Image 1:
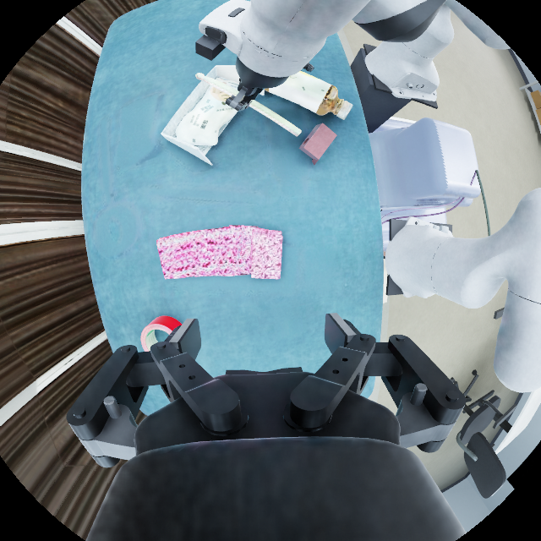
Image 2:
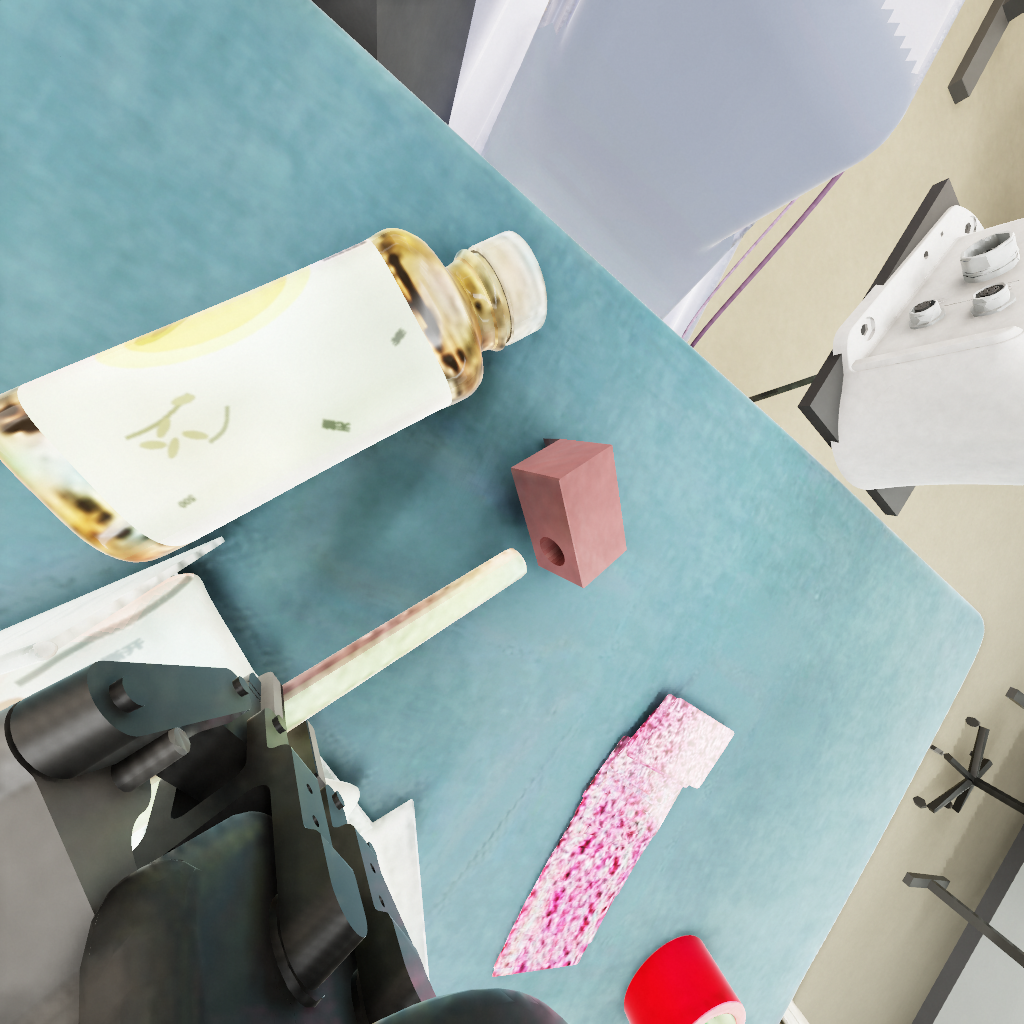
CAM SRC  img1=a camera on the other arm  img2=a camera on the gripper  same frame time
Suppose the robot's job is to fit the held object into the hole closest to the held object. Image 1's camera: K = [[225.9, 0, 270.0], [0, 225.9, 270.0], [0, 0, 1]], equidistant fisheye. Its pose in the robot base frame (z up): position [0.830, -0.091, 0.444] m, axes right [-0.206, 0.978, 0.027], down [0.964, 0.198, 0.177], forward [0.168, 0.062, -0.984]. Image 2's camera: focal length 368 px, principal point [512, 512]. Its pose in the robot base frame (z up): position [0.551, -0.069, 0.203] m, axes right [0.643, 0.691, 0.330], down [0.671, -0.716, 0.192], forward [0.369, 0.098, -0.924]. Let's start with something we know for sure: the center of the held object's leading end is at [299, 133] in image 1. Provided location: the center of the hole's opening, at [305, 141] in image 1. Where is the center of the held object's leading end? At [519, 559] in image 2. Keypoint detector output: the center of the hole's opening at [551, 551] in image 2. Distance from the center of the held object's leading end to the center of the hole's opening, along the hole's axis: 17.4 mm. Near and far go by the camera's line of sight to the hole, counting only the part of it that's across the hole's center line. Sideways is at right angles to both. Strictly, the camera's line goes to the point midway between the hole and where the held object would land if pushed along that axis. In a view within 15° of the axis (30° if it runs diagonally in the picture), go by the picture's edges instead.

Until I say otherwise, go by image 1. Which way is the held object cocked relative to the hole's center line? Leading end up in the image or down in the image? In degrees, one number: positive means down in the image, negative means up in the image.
-1
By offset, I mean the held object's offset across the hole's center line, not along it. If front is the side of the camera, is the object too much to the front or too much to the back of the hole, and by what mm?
Too much to the back, 5.2 mm.
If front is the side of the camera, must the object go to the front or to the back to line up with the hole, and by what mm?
To the front, 5.2 mm.
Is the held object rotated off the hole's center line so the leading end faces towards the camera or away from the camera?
towards
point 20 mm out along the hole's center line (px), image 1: [297, 134]
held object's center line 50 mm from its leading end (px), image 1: [277, 118]
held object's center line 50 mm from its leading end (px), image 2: [429, 617]
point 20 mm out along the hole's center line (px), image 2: [523, 573]
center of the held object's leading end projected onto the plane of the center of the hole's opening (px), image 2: [544, 541]
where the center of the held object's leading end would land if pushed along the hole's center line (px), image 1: [306, 139]
